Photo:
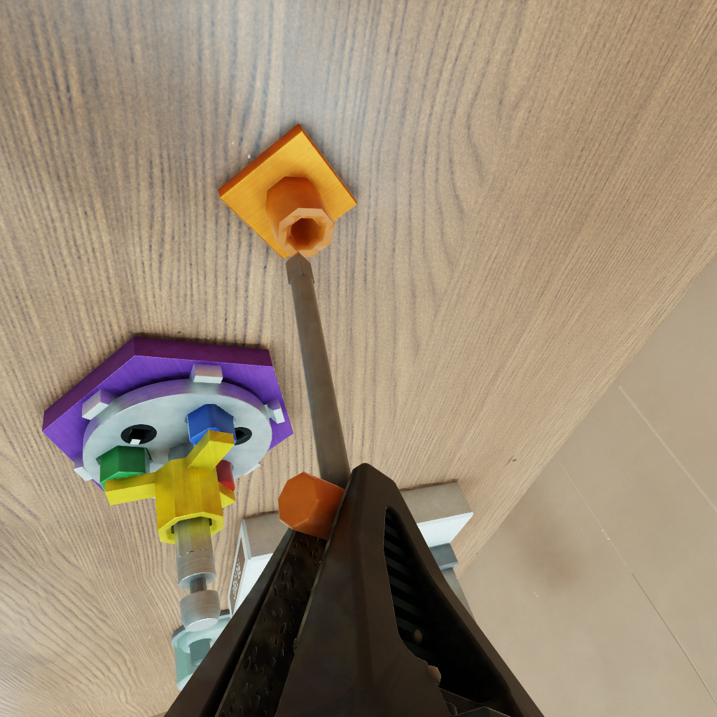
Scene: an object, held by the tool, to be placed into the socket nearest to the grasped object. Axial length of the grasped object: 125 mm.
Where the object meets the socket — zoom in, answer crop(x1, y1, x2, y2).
crop(200, 180, 330, 310)
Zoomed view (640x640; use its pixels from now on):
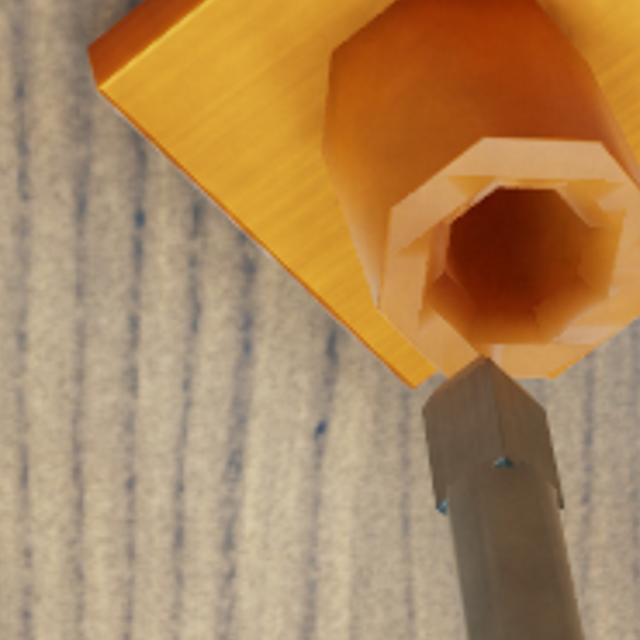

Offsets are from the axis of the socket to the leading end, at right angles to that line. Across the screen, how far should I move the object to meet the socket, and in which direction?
7.8 mm to the right

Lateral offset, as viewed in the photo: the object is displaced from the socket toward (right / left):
Left

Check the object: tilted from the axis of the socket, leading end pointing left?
No

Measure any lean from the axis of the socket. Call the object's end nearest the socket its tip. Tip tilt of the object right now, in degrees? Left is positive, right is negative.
-7°
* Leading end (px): (480,390)
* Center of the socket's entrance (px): (522,263)
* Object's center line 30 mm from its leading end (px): (520,621)
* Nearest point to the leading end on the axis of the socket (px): (564,363)
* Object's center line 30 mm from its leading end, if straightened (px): (565,610)
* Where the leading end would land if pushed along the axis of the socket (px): (441,289)
